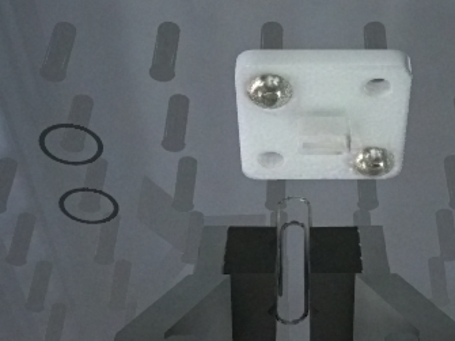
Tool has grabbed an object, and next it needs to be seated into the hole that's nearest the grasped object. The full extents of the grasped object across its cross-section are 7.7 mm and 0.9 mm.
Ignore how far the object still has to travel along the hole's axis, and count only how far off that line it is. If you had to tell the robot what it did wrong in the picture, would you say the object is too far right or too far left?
I'd say it's too far left.
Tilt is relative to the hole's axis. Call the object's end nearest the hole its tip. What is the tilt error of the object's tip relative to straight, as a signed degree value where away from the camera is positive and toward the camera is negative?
+9.2°
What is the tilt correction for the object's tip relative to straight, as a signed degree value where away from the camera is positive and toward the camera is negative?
-9.2°
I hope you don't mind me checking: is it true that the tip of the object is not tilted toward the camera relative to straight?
Yes
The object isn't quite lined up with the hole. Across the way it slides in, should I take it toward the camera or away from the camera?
away
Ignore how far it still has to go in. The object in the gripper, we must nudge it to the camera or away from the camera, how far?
Away from the camera, 2.2 mm.
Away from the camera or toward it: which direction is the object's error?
Toward the camera.
